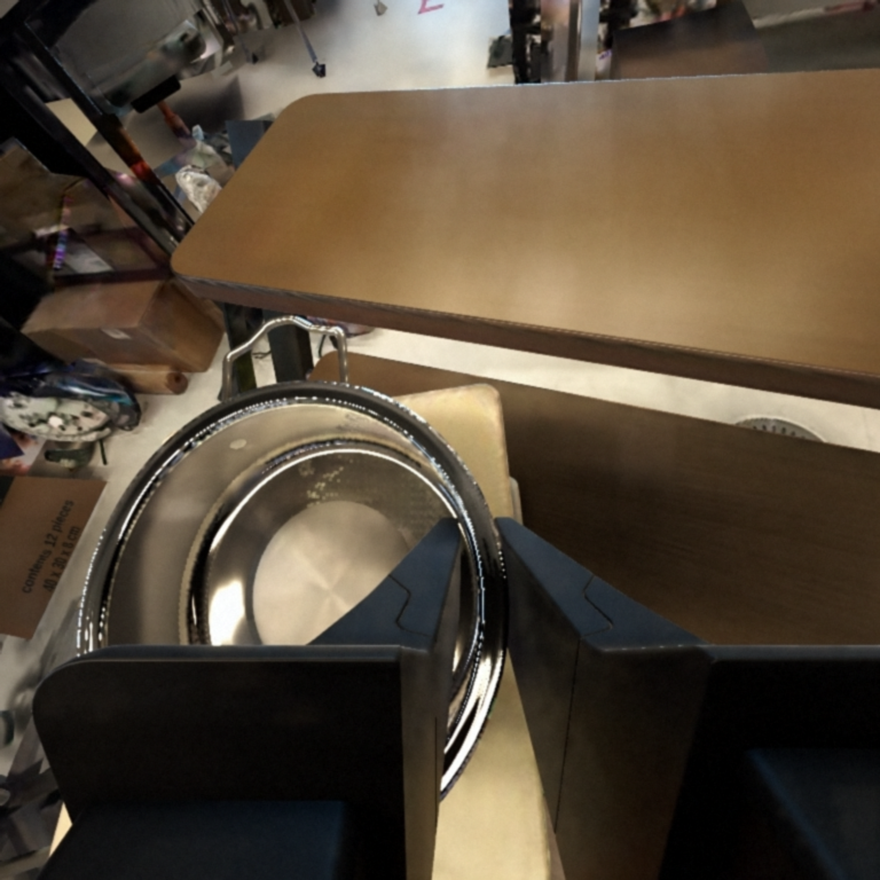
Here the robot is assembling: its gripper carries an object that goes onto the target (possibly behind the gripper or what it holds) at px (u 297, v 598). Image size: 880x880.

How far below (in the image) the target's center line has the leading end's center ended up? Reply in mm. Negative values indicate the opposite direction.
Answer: -5.0

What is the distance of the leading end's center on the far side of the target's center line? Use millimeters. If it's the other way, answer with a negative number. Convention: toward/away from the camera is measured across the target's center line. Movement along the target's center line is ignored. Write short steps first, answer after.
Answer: Leading end at (333, 589), target at (297, 598)
Gap along the axis ≈ 24.3 mm
Pushed straight on, it lands at (365, 598)
Its miss has a component of 65.4 px to the near side
Scale that way ≈ 2.72 px/mm
Offset = 65.4 / 2.72 = 24.0 mm
Answer: -24.0

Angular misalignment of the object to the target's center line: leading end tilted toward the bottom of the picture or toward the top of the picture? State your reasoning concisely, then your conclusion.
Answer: Leading end at (333, 589)
30 mm back along its center line: (272, 596)
If it were straight, that would be at (274, 571)
The difference has a component of 24.9 px toward the bottom of the picture
At about 5.01 px/mm, that's 24.9 / 5.01 = 5.0 mm
Its rear end leans asin(5.0 / 30) = 10° that way, so its leading end points toward the top of the picture
Answer: Up

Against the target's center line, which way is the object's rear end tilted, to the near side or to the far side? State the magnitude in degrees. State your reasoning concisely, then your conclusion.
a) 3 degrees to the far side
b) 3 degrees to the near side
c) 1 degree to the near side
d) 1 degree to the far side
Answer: Leading end at (333, 589)
30 mm back along its center line: (272, 596)
If it were straight, that would be at (274, 571)
The difference has a component of 5.8 px to the near side
At about 3.99 px/mm, that's 5.8 / 3.99 = 1.5 mm
Its rear end leans asin(1.5 / 30) = 3° that way, so its leading end points to the far side
Answer: b
